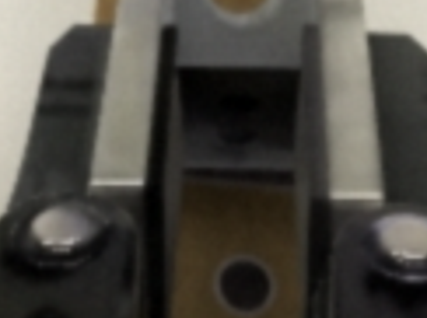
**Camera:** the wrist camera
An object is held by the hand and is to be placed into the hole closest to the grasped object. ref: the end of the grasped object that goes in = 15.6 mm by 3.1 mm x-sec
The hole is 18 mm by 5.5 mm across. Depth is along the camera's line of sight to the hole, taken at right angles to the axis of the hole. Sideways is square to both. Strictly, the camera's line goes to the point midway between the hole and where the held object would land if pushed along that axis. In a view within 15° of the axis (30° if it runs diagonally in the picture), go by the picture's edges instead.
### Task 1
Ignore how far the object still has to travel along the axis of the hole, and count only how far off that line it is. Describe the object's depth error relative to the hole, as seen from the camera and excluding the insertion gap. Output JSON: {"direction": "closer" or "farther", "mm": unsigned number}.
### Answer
{"direction": "closer", "mm": 1.3}
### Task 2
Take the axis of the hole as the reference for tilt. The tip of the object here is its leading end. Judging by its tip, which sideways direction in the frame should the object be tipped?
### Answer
Left
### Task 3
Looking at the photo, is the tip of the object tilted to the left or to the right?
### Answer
To the right.
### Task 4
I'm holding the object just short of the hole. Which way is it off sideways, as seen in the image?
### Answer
Left.
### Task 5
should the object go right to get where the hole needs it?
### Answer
yes
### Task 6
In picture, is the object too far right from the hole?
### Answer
No
